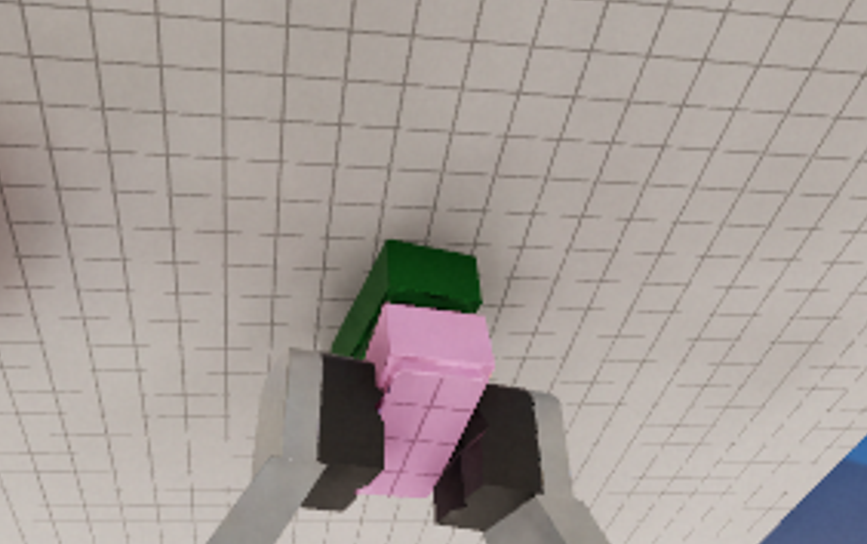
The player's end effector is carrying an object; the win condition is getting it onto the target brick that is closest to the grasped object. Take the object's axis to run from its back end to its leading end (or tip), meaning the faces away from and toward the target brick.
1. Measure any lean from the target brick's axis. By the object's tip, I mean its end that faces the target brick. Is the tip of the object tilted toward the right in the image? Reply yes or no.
no

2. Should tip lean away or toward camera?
toward

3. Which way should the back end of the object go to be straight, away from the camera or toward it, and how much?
Away from the camera, 7.0 degrees.

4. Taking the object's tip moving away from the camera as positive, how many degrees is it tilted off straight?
7.0°

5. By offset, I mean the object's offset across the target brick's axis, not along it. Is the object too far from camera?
No

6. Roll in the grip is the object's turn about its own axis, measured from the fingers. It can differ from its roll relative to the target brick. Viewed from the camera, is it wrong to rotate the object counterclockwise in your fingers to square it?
Yes

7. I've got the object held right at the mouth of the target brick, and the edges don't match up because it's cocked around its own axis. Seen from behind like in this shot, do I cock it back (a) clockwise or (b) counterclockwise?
a

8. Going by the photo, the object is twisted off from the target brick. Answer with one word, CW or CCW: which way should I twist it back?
CW
